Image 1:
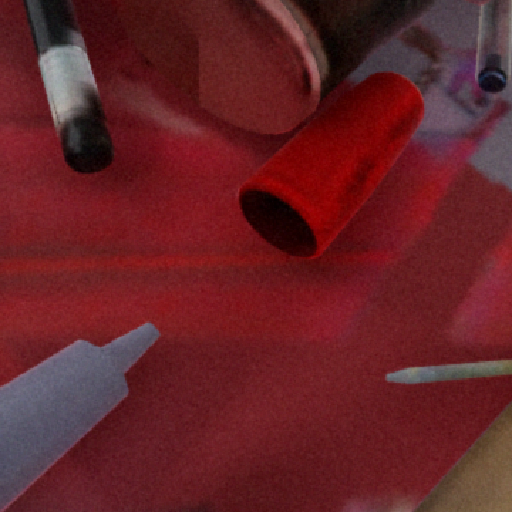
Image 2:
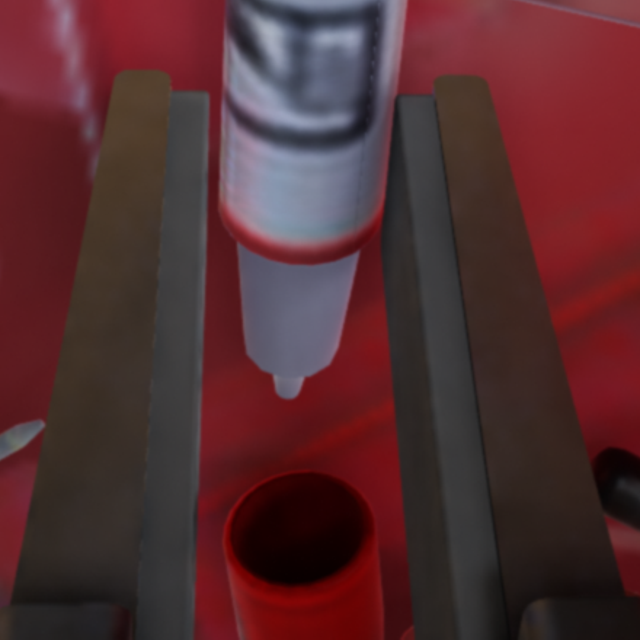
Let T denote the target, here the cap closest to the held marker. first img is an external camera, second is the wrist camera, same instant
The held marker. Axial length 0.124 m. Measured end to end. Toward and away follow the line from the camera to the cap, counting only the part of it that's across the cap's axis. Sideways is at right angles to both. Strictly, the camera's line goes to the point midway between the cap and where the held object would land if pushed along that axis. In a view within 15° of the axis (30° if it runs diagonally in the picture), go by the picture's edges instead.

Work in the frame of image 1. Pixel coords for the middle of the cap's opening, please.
(278, 224)
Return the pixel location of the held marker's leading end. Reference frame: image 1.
(153, 329)
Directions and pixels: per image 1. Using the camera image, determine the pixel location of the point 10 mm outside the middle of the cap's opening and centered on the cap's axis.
(232, 271)
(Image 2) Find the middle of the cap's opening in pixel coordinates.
(299, 527)
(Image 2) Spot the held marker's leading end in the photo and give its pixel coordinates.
(287, 389)
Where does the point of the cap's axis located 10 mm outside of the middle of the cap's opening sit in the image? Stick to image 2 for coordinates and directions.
(291, 460)
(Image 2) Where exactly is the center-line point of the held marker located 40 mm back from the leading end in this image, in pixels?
(316, 67)
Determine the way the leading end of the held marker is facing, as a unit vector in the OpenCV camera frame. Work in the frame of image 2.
[-0.09, 0.83, 0.55]
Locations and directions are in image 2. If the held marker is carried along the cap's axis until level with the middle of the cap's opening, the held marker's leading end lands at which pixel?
(305, 551)
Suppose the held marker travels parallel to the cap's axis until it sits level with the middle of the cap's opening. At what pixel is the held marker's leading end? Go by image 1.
(272, 210)
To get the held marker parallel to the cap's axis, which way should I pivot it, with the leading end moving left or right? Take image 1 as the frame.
left
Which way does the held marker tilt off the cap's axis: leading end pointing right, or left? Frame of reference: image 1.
right
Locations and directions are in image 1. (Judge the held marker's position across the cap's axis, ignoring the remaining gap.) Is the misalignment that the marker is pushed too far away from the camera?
No
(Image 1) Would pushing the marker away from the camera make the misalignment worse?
No
